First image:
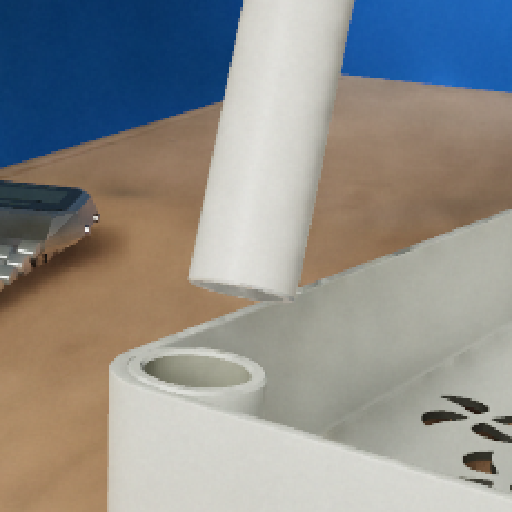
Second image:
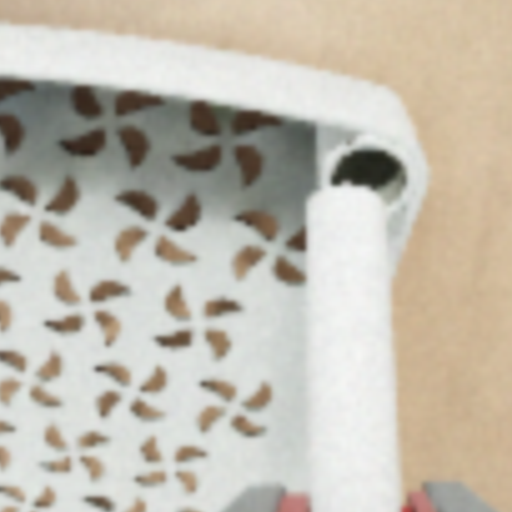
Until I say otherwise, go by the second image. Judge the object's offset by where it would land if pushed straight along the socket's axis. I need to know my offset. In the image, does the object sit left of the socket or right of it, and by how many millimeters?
Left of it, 4 mm
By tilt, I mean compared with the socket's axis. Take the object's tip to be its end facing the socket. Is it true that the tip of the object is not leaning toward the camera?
No
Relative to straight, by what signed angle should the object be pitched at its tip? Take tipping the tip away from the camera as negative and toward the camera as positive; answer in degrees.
-22°
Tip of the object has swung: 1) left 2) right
2
